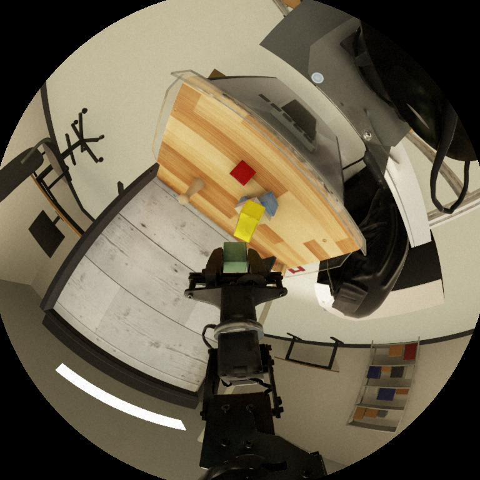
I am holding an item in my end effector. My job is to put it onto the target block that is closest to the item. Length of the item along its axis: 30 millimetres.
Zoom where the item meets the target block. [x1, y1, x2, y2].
[200, 190, 300, 290]
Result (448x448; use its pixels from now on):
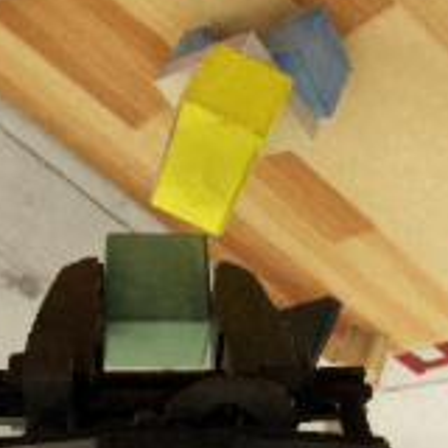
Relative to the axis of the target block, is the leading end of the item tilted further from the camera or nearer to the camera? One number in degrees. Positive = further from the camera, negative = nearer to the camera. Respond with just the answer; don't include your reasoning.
9
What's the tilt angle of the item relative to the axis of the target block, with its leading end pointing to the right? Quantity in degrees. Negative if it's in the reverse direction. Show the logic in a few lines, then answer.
Leading end at (154, 259)
20 mm back along its center line: (156, 316)
If it were straight, that would be at (126, 312)
The difference has a component of 27.9 px to the right
At about 3.45 px/mm, that's 27.9 / 3.45 = 8.1 mm
Its rear end leans asin(8.1 / 20) = 24° that way, so its leading end points to the left
Answer: -24
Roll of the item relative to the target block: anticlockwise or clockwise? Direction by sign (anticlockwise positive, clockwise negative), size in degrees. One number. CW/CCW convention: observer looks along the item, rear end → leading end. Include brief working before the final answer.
Across its leading end, its midline runs from (106, 259) to (203, 259)
Matched to the target block, that would run from (106, 255) to (202, 263)
So it's rolled about 8° anticlockwise
Answer: 8
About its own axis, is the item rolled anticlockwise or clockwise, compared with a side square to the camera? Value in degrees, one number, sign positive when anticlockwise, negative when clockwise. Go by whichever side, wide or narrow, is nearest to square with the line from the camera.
-3
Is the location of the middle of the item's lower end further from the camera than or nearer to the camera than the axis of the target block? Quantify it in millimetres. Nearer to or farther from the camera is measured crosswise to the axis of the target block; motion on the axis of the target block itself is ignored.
3.4 mm further
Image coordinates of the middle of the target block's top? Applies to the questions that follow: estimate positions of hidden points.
(200, 175)
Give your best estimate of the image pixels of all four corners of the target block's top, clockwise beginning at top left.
(178, 99), (265, 140), (218, 239), (147, 205)
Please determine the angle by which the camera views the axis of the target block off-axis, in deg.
54
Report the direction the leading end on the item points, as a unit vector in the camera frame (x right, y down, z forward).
[-0.04, -0.80, 0.60]
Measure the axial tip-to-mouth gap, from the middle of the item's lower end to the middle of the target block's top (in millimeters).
33.1
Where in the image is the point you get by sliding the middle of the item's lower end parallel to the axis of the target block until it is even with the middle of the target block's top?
(196, 180)
